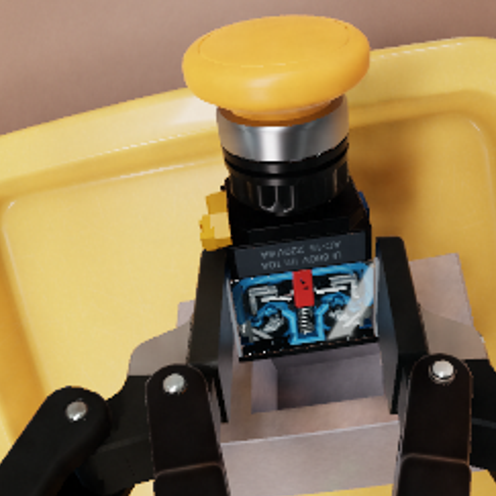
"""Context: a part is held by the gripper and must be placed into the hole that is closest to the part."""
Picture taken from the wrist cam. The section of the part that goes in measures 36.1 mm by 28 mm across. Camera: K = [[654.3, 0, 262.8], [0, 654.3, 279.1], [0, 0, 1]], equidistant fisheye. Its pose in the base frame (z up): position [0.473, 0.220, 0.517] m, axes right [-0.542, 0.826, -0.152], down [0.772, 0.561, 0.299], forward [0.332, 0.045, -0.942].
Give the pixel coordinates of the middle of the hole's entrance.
(314, 359)
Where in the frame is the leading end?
(302, 316)
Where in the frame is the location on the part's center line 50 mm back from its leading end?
(286, 152)
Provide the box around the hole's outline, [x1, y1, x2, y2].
[251, 306, 383, 413]
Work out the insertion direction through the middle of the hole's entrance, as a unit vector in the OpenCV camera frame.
[0.29, 0.60, 0.74]
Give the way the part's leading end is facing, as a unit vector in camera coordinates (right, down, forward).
[0.11, 0.76, 0.64]
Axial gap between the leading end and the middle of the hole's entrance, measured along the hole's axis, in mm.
22.1 mm
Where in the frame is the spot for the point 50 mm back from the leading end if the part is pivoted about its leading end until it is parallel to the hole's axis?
(244, 184)
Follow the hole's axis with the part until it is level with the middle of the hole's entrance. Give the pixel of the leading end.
(320, 358)
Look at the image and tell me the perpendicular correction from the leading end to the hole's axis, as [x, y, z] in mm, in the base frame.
[1.3, -1.2, 0.1]
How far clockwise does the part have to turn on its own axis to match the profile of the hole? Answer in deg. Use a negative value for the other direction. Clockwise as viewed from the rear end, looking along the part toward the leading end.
8.3
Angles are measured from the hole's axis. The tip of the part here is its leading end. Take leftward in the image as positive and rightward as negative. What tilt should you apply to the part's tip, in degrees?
-13.2°
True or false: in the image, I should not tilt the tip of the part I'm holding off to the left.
True
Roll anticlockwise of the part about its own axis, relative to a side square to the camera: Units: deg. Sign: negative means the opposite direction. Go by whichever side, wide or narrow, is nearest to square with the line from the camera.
4.3
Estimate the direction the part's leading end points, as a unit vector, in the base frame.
[0.74, 0.55, -0.39]
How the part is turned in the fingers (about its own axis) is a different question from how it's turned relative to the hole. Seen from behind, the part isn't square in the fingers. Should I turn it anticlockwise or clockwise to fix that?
clockwise
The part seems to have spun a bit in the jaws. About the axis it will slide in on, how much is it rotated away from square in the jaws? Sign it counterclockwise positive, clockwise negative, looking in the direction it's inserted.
6.4°
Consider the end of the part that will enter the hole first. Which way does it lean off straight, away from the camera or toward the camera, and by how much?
Toward the camera, 7.8°
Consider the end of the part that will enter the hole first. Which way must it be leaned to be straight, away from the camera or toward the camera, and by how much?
Away from the camera, 7.8°
